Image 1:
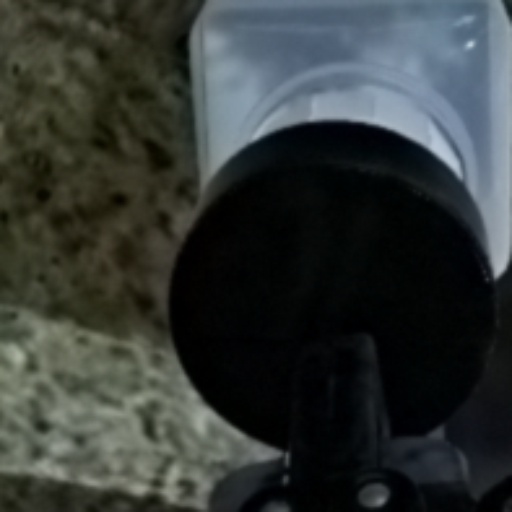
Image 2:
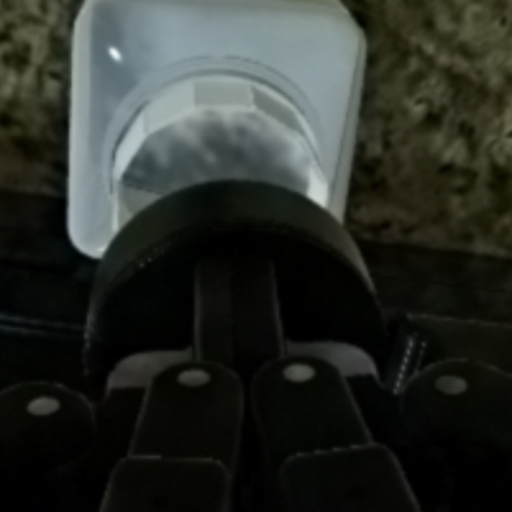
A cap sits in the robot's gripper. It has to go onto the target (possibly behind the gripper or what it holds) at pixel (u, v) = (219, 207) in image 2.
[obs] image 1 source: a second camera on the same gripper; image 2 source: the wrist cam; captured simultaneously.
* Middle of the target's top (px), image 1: (350, 227)
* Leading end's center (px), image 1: (336, 262)
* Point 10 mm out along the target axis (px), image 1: (349, 248)
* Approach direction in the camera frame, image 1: [0.05, -0.35, 0.94]
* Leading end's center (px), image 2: (230, 306)
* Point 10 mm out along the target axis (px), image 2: (221, 226)
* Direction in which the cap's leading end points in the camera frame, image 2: [-0.05, -0.42, 0.91]
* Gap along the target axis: 31 mm
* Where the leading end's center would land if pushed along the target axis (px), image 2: (222, 237)
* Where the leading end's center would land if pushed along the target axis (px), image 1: (342, 194)

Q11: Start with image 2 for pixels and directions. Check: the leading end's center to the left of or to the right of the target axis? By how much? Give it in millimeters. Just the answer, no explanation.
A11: 0 mm

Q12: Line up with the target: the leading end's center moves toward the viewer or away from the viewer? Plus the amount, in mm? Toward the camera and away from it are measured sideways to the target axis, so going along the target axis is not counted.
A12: Toward, 7 mm

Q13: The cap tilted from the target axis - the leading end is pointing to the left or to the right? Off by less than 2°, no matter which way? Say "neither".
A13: neither

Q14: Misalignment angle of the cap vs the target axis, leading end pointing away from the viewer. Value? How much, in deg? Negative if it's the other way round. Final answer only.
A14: 0

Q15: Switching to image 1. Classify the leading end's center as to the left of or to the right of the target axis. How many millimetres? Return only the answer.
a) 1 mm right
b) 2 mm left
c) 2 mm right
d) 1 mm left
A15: b

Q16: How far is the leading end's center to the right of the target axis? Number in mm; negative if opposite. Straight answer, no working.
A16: -2
